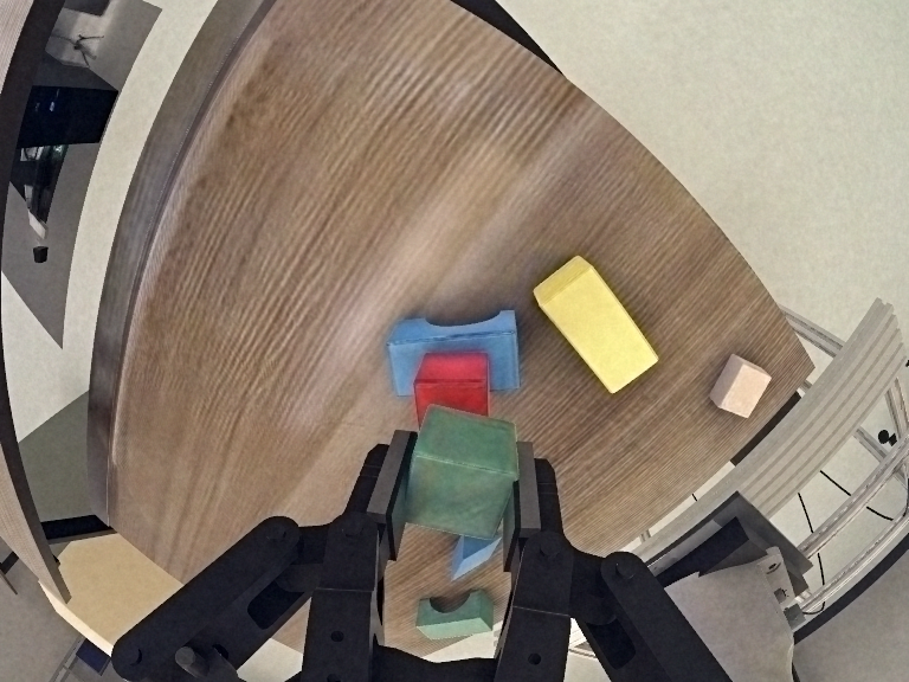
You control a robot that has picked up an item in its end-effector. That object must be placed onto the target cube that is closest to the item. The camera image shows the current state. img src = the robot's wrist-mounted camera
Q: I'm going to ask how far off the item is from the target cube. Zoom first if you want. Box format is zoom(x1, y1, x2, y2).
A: zoom(370, 330, 580, 540)
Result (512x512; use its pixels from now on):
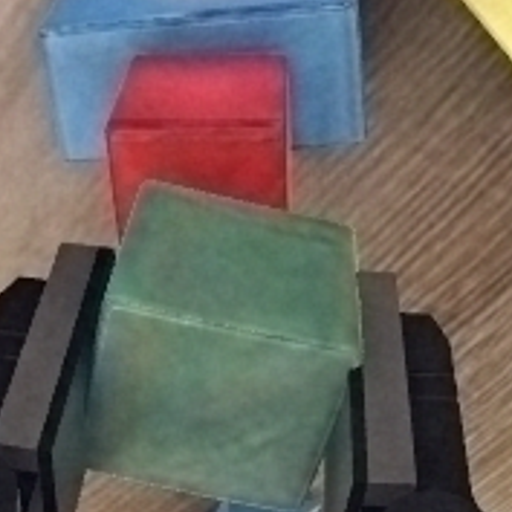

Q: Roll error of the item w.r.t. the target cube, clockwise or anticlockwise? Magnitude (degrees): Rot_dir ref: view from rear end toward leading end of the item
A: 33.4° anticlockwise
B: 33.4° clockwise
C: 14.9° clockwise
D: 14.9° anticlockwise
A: C

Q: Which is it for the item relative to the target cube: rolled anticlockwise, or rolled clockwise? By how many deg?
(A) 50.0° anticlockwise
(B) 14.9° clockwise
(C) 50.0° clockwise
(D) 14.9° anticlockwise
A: B

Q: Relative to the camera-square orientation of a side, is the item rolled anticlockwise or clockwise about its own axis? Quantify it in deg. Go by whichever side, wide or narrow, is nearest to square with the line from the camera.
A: 7.5° clockwise

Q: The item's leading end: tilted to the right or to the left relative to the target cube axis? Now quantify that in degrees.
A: 0.8° right

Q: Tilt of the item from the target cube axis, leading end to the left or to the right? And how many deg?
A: 0.8° right

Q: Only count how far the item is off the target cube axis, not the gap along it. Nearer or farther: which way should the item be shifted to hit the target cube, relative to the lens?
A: Farther

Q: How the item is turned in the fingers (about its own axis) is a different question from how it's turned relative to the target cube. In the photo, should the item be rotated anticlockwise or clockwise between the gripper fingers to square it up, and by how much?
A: It should be rotated 9.3° anticlockwise between the fingers.

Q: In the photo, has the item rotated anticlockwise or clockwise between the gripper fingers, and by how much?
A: It has rotated 9.3° clockwise between the fingers.

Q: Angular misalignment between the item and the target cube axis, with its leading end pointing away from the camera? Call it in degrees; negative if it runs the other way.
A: 1.3

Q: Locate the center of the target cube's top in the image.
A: [199, 205]

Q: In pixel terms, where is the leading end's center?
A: [227, 283]

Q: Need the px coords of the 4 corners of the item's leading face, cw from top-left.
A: [142, 173], [360, 223], [303, 379], [106, 335]

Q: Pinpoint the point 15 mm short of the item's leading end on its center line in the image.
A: [219, 349]

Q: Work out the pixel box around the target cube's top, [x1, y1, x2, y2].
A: [102, 129, 289, 274]

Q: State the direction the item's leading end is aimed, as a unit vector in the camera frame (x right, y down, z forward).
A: [0.09, -0.35, 0.93]

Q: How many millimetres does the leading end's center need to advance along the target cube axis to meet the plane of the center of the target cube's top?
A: 23.2 mm

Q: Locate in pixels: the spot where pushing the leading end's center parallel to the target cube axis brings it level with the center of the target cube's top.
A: [236, 198]

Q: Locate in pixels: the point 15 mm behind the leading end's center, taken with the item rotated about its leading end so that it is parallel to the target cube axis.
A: [220, 351]
